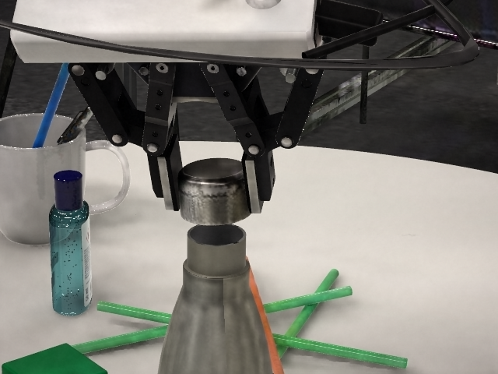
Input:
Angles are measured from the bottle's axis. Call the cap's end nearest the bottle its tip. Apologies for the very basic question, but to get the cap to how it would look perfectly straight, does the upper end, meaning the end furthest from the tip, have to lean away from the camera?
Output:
No

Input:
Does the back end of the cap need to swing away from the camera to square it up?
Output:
No

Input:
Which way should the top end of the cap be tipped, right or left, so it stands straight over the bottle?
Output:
It should be tipped right.
